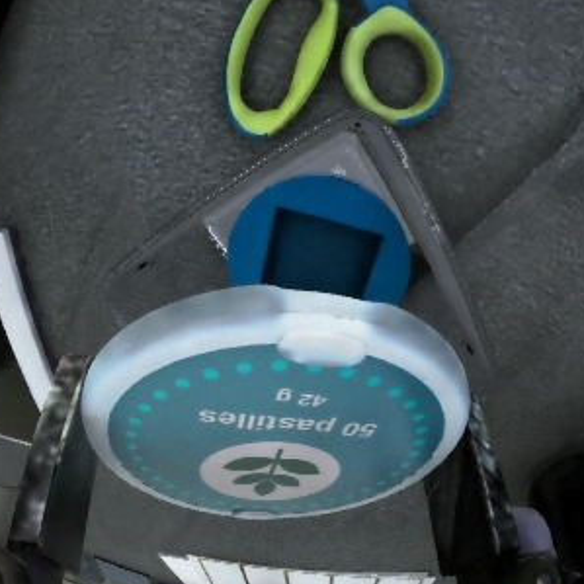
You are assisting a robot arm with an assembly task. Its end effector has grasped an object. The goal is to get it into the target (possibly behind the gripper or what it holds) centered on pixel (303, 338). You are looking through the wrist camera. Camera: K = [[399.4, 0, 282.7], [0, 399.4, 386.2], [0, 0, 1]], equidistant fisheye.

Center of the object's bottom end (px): [276, 436]
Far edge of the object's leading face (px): [258, 503]
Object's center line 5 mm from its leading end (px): [276, 458]
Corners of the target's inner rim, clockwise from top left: [97, 290], [367, 104], [499, 394], [266, 470]
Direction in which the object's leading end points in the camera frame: [-0.03, -0.80, 0.60]
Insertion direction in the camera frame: [0.15, -0.65, 0.75]
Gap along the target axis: 4.4 cm
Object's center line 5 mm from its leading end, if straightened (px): [272, 455]
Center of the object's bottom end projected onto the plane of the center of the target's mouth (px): [301, 322]

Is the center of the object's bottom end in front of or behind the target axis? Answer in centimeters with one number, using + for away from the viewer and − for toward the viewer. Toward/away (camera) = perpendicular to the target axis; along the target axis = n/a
-0.5

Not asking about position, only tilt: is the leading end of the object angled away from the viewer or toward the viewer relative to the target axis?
Toward

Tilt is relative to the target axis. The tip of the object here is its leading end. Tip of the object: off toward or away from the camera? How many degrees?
Toward, 11°

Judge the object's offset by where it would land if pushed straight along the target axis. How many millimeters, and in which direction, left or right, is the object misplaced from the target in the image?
2 mm, left

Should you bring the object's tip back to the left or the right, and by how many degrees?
The right, 12°
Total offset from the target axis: 0.5 cm
